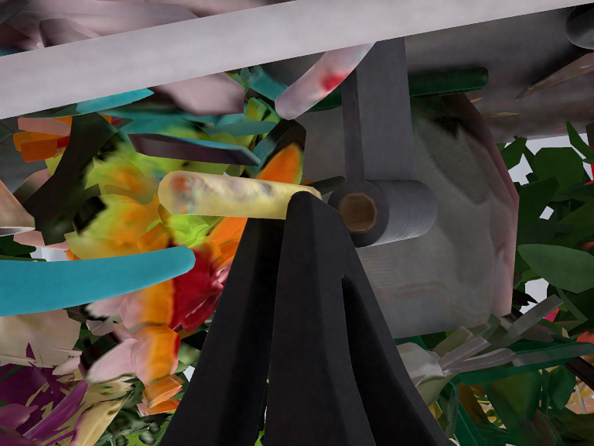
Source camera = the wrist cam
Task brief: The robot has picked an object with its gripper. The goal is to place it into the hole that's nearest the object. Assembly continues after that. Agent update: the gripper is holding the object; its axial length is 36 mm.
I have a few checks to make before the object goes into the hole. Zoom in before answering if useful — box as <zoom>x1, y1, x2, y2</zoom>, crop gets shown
<zoom>150, 40, 420, 310</zoom>
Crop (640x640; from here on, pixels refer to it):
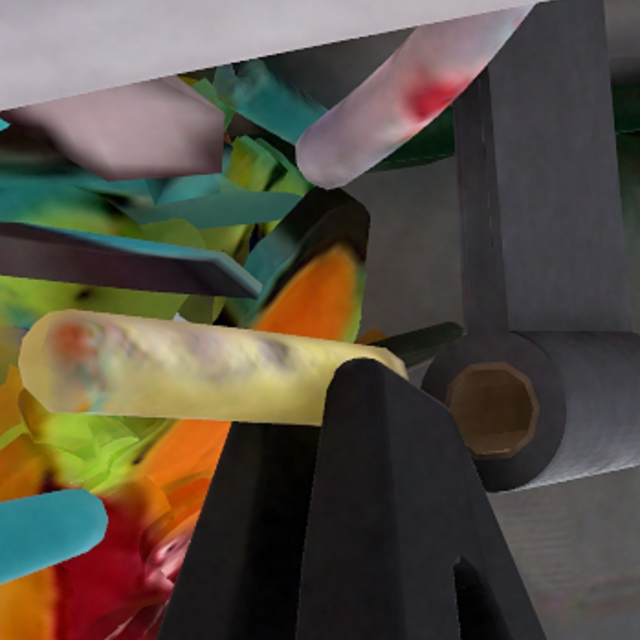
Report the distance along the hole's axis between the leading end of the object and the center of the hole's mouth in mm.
12.7 mm
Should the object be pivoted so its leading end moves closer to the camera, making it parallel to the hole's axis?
no
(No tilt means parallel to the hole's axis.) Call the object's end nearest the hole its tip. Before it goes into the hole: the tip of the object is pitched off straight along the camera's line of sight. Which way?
Toward the lens
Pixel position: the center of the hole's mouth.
(490, 411)
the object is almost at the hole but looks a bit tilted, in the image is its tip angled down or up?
its tip is angled down.
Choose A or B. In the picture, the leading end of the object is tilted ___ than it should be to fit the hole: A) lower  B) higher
A
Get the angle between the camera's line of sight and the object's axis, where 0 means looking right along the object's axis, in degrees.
35.6
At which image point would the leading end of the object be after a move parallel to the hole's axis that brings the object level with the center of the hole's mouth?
(459, 385)
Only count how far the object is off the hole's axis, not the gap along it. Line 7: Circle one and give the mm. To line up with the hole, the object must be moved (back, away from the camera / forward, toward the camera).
Forward, toward the camera, 2.6 mm
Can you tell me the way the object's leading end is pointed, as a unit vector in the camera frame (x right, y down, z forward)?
[0.60, 0.03, 0.80]
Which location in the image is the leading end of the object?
(389, 389)
